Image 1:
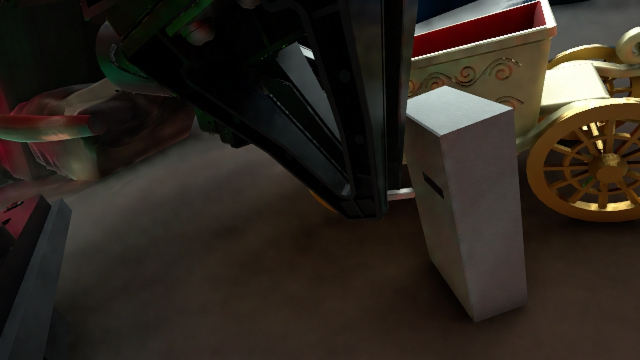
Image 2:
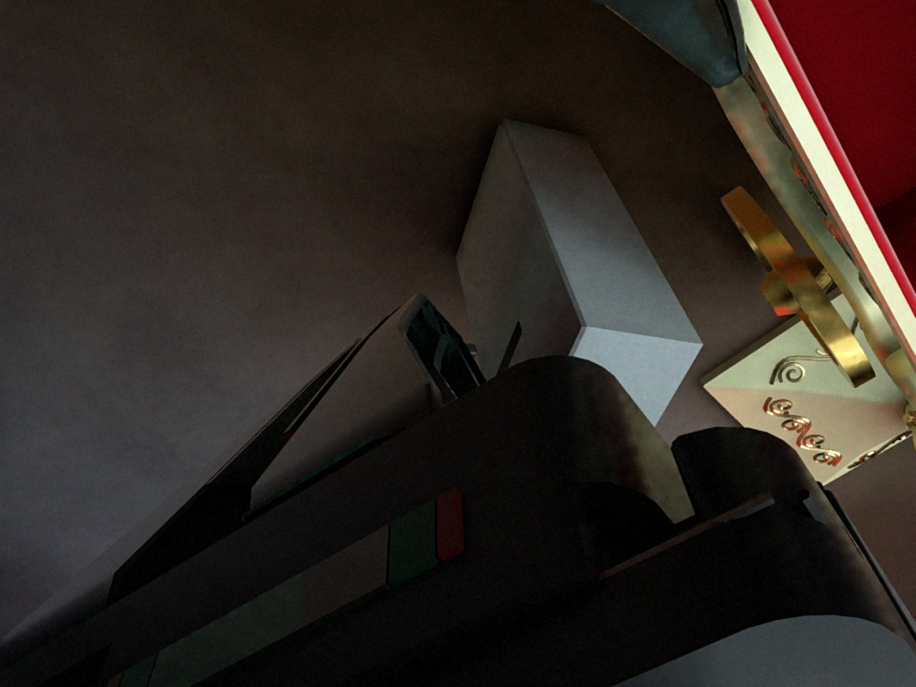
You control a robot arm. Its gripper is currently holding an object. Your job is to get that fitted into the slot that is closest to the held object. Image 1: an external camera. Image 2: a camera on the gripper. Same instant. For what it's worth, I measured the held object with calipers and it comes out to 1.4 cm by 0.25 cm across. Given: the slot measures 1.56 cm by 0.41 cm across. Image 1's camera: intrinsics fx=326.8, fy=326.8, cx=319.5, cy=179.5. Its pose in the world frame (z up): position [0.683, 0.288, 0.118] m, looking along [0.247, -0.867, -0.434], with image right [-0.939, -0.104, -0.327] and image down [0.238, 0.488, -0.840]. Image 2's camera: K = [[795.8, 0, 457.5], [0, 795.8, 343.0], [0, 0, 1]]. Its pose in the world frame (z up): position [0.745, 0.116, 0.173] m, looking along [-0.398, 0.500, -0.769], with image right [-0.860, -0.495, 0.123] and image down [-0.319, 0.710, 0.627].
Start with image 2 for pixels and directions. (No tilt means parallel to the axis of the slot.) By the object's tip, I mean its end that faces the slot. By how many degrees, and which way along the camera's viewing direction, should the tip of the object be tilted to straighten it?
13° toward the camera
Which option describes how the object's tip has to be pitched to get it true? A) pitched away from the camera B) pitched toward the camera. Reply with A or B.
B
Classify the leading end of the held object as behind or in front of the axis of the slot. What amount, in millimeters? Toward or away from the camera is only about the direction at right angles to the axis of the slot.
Behind, 0.3 mm
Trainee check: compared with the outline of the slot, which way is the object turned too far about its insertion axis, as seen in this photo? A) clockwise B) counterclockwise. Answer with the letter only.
A
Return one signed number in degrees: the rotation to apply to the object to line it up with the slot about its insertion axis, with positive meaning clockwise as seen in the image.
-11
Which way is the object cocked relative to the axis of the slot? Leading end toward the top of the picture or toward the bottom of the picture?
Up
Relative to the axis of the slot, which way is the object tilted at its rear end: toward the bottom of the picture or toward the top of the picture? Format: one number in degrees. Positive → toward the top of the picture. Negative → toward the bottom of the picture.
-6
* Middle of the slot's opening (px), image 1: [432, 184]
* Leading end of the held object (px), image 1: [414, 192]
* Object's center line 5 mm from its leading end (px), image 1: [399, 194]
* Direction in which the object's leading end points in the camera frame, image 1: [0.99, -0.11, 0.03]
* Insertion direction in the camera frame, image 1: [0.94, -0.35, -0.03]
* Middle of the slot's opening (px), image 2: [507, 357]
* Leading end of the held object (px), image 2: [474, 352]
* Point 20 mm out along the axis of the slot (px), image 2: [407, 343]
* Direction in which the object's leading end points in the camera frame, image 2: [0.88, 0.02, 0.47]
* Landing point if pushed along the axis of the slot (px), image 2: [507, 357]
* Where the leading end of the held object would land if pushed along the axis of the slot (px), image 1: [433, 185]
